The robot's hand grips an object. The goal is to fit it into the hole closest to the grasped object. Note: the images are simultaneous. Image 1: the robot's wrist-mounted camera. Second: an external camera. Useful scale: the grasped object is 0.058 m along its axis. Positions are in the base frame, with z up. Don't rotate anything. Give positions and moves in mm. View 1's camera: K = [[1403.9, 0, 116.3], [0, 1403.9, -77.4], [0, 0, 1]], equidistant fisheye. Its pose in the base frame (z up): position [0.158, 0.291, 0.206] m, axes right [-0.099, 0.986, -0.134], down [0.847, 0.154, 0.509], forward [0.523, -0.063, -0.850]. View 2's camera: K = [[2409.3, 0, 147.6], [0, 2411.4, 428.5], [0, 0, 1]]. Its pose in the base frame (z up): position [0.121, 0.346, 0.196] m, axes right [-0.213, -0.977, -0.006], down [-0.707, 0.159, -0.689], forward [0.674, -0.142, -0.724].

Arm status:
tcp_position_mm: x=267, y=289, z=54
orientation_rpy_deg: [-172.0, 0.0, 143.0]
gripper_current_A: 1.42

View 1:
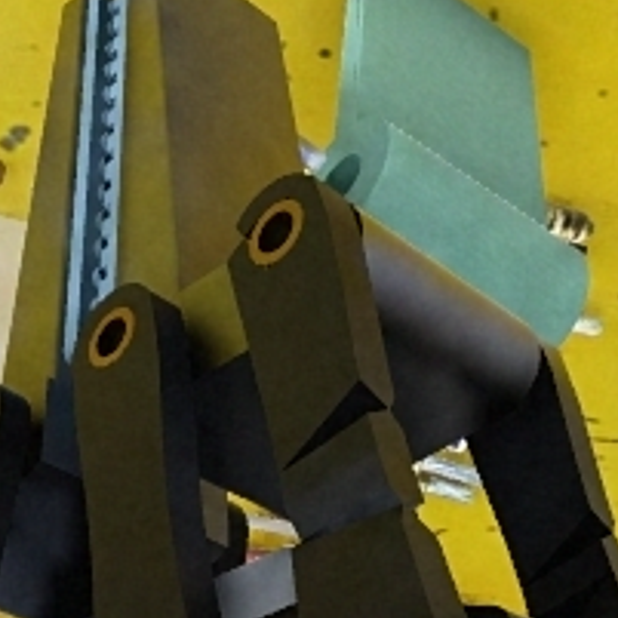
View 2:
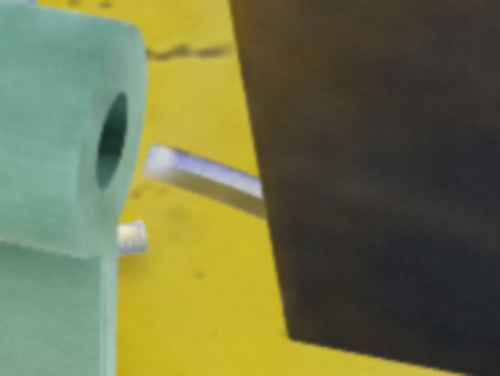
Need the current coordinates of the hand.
x=267, y=289, z=54
